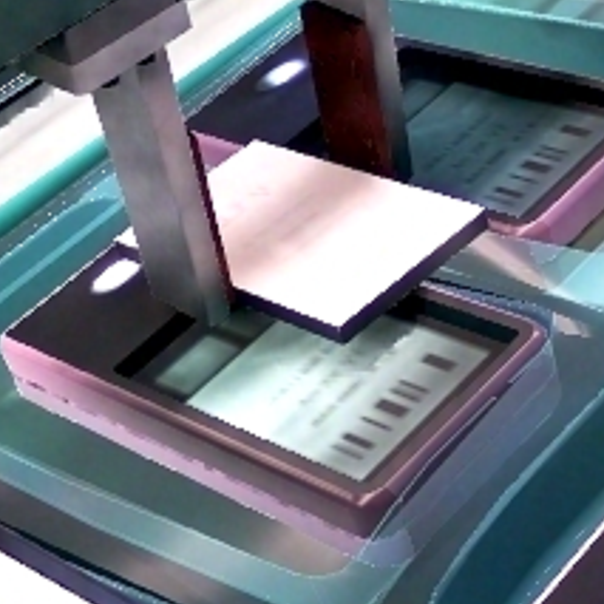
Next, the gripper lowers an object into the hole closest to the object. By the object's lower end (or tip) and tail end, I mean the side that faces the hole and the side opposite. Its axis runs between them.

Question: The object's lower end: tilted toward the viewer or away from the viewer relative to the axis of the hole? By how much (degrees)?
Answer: Toward, 2°
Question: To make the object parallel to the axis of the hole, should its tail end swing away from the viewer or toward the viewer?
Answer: Toward
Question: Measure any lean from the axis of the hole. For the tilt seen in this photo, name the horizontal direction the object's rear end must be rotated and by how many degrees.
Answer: Left, 2°
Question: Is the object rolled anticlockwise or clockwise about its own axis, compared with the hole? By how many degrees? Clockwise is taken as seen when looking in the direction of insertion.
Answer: Clockwise, 1°
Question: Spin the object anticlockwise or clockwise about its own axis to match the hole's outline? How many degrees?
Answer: Anticlockwise, 1°
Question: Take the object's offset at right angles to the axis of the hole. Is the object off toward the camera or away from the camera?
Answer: away from the camera
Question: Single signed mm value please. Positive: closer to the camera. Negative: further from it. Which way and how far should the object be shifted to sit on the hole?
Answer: 32
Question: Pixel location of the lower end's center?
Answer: (298, 243)
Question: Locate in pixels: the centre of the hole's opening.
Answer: (308, 351)
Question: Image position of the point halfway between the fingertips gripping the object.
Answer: (285, 231)
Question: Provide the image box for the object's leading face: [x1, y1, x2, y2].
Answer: [120, 157, 490, 346]
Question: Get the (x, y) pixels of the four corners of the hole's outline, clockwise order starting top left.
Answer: (108, 370), (261, 240), (524, 331), (367, 487)
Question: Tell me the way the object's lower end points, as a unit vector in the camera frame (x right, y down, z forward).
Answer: [0.26, 0.85, 0.45]
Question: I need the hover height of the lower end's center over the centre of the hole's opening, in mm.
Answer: 2 mm
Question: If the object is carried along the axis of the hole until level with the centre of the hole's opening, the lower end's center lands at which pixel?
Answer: (301, 251)
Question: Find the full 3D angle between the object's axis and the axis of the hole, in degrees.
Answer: 3°
